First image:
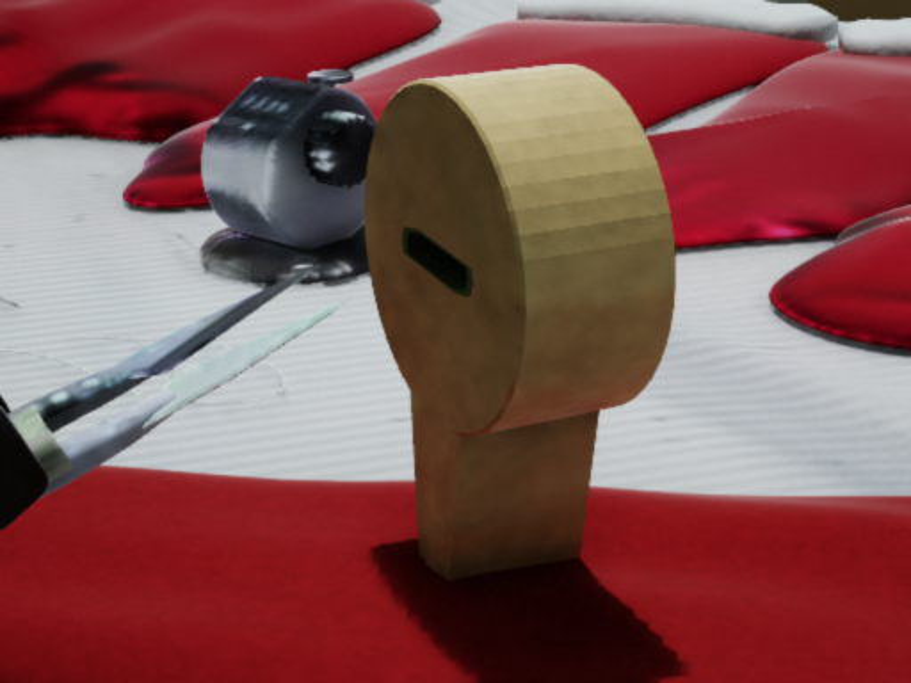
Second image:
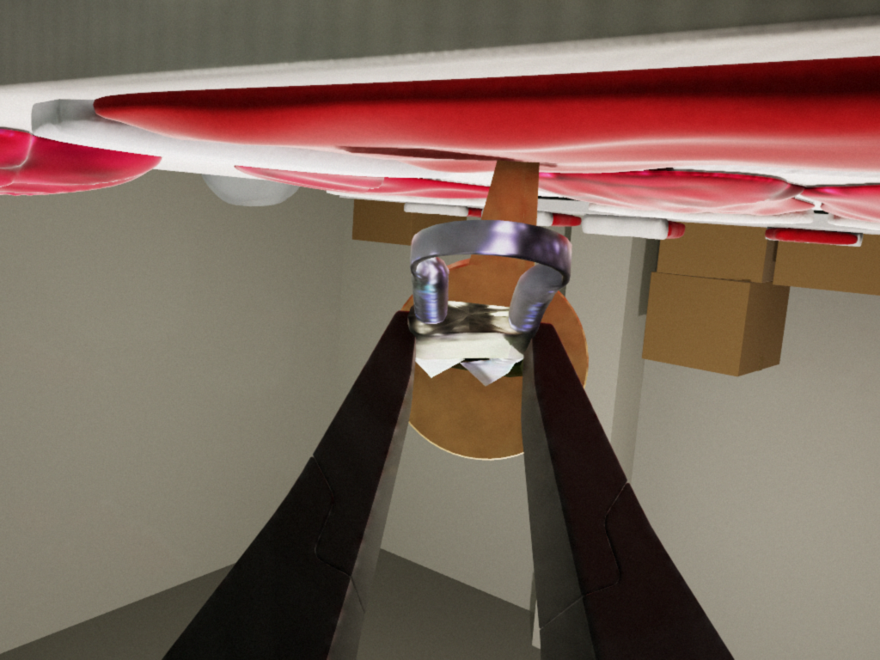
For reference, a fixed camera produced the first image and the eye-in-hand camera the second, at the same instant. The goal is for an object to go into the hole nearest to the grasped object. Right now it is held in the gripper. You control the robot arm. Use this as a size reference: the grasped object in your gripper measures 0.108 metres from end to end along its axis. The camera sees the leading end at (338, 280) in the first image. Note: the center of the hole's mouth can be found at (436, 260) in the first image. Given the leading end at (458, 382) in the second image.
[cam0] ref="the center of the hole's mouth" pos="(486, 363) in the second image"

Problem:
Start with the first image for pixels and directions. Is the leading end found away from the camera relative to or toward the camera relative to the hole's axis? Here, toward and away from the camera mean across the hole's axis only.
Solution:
toward
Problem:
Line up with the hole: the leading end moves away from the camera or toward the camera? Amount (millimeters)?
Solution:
away, 7.3 mm
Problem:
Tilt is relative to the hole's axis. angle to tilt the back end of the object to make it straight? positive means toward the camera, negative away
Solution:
+9.8°
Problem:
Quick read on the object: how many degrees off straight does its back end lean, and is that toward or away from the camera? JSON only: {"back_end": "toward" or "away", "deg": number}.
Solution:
{"back_end": "away", "deg": 9.8}
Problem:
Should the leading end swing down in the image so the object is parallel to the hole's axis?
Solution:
yes
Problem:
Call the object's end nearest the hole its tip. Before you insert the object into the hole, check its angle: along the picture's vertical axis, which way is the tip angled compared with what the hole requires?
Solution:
Up
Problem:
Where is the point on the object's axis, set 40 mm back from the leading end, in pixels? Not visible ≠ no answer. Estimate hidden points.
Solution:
(101, 412)
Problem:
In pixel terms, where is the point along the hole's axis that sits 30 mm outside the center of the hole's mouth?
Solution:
(258, 288)
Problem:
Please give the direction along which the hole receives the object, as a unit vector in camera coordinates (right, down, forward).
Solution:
[0.89, -0.16, 0.42]
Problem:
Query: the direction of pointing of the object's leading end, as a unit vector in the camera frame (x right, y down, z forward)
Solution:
[0.84, -0.49, 0.23]
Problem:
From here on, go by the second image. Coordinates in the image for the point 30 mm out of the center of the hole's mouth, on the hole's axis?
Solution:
(487, 386)
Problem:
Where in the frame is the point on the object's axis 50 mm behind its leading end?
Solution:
(468, 339)
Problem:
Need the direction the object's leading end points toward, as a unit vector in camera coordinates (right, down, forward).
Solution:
[-0.02, 0.23, 0.97]
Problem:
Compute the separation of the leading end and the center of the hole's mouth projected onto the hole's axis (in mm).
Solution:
19.8 mm
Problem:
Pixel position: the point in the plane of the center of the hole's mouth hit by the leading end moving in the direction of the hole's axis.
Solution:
(460, 367)
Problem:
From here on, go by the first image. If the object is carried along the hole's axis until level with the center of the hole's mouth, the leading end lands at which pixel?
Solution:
(456, 261)
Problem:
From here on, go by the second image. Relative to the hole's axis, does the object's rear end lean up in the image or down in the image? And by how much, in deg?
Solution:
up, 21.7°
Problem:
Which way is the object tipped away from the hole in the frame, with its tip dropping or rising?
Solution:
dropping
